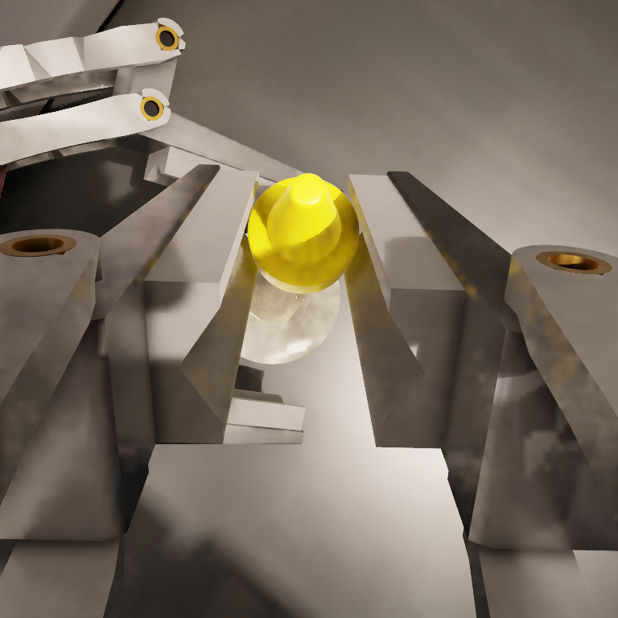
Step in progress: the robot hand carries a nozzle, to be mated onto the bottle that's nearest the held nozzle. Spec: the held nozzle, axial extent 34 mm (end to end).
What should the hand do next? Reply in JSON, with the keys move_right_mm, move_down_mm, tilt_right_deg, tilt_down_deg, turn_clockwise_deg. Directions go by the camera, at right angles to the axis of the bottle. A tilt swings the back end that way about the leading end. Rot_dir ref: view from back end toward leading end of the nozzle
{"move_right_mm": -7.1, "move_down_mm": 8.8, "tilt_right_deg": 0, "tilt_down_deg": 7, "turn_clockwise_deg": 0}
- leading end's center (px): (302, 244)
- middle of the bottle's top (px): (266, 289)
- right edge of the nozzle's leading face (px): (353, 244)
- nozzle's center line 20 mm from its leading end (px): (305, 216)
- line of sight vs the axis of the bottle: 3 degrees
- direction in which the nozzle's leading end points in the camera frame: [-0.04, 0.12, 0.99]
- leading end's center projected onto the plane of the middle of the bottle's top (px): (301, 246)
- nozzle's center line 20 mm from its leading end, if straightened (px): (304, 230)
